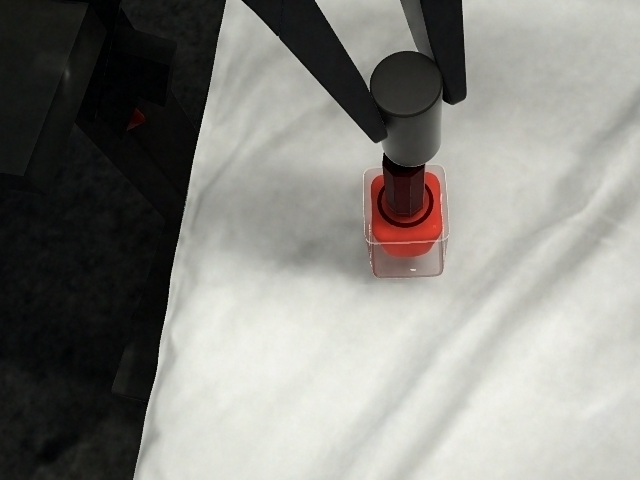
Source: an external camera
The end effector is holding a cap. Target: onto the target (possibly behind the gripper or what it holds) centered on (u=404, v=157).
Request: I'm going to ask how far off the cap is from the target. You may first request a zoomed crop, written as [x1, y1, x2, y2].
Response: [280, 20, 480, 220]
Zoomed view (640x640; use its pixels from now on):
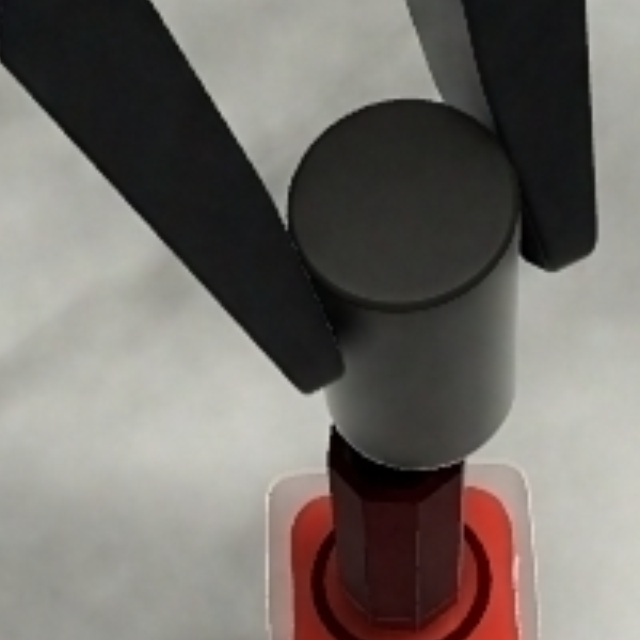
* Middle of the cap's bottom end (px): [420, 380]
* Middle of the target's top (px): [396, 440]
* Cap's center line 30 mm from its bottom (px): [404, 228]
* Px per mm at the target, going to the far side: 10.2
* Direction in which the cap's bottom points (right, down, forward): [0.17, 0.23, 0.96]
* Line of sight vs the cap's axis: 22°
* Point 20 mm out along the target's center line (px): [393, 329]
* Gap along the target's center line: 4 mm
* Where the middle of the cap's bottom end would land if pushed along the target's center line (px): [420, 400]
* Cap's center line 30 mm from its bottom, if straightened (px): [418, 190]
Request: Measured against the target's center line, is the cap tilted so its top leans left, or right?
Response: Left
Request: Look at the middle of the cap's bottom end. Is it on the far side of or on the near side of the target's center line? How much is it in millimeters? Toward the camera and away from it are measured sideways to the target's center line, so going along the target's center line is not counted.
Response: Far side, 4 mm
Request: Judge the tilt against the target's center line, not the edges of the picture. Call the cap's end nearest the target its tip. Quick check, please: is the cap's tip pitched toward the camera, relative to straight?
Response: No
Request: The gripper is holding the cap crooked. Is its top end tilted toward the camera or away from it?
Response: toward
